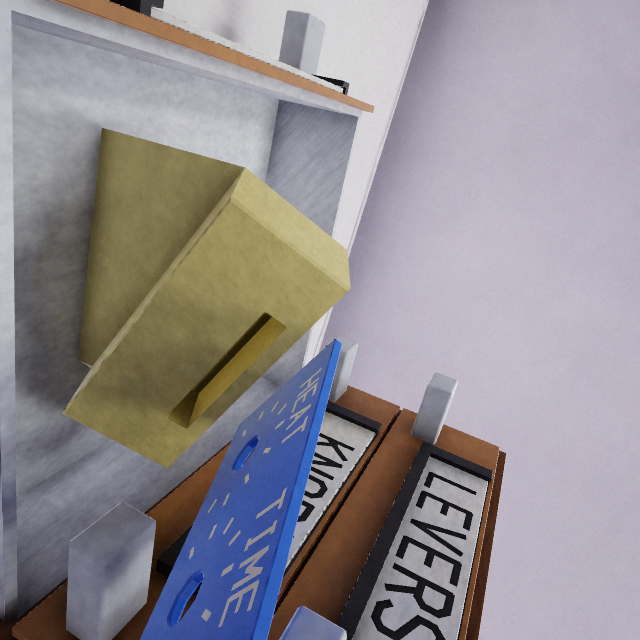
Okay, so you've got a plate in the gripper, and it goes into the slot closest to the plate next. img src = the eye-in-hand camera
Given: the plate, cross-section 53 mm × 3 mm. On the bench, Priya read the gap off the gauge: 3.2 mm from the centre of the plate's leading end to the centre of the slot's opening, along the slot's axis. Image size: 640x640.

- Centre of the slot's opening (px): (222, 375)
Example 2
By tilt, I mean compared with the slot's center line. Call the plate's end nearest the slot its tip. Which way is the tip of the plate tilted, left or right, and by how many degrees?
Right, 10 degrees
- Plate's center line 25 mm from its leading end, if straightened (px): (281, 443)
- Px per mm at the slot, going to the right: 3.0
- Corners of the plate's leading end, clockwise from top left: (238, 424), (335, 337), (342, 343), (245, 429)
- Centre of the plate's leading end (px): (287, 387)
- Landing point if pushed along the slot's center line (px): (287, 381)
